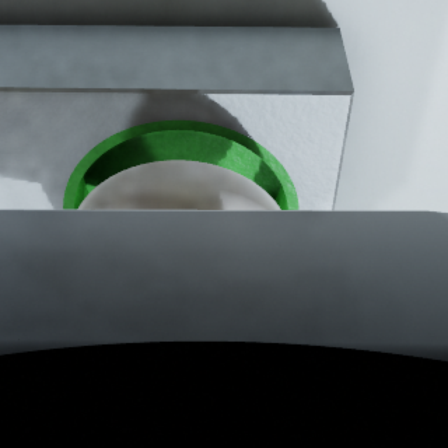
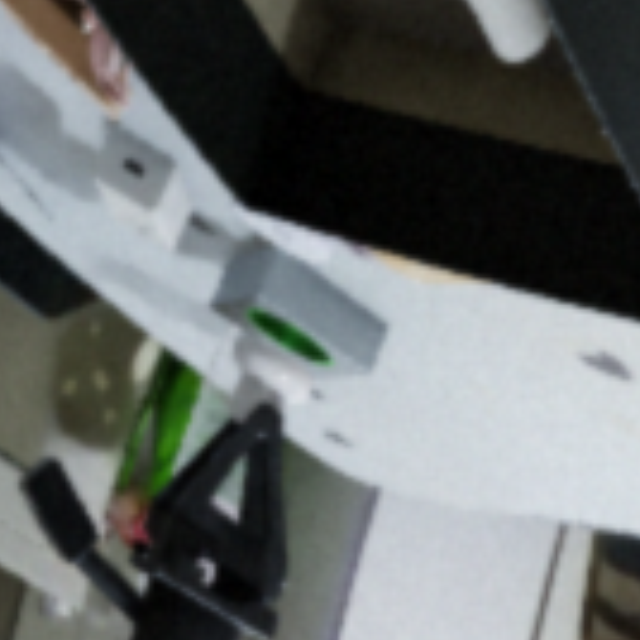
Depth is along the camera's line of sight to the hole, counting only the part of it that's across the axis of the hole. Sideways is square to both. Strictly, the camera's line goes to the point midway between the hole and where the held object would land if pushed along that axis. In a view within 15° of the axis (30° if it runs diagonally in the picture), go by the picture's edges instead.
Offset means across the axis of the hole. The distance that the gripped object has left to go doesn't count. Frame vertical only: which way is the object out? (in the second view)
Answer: Toward the top
